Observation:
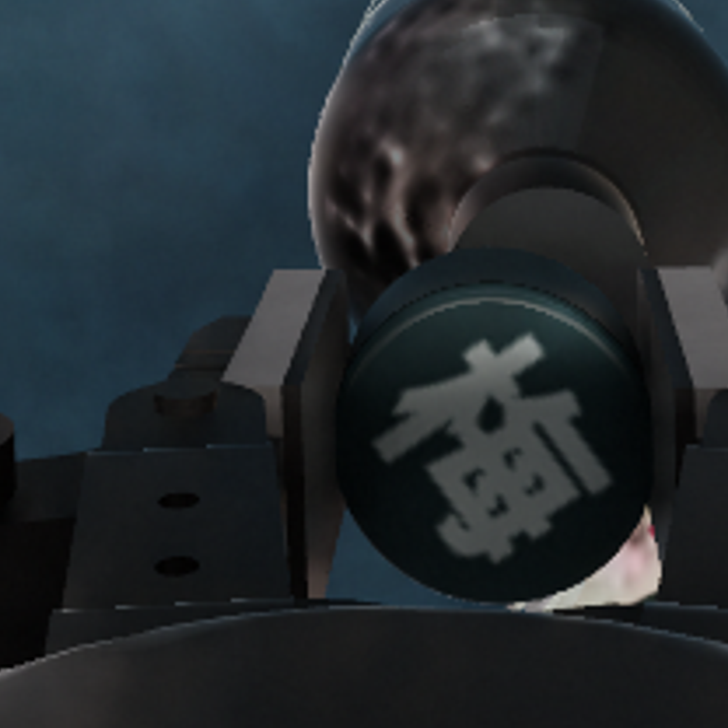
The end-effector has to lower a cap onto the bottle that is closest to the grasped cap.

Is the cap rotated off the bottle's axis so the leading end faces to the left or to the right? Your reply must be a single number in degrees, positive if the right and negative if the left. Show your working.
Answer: Leading end at (494, 395)
10 mm back along its center line: (493, 429)
If it were straight, that would be at (494, 430)
The difference has a component of 1.1 px to the left
At about 10.75 px/mm, that's 1.1 / 10.75 = 0.1 mm
Its tail end leans asin(0.1 / 10) = 1° that way, so its leading end points to the right
Answer: +1
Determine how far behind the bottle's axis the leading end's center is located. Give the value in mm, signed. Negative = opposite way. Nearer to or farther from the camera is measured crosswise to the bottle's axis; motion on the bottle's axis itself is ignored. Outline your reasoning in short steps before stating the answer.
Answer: Leading end at (494, 395), bottle at (548, 290)
Gap along the axis ≈ 32.6 mm
Pushed straight on, it lands at (493, 302)
Its miss has a component of 10.1 px away from the viewer
Scale that way ≈ 8.54 px/mm
Offset = 10.1 / 8.54 = 1.2 mm
Answer: +1.2
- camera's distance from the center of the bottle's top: 22.3 cm
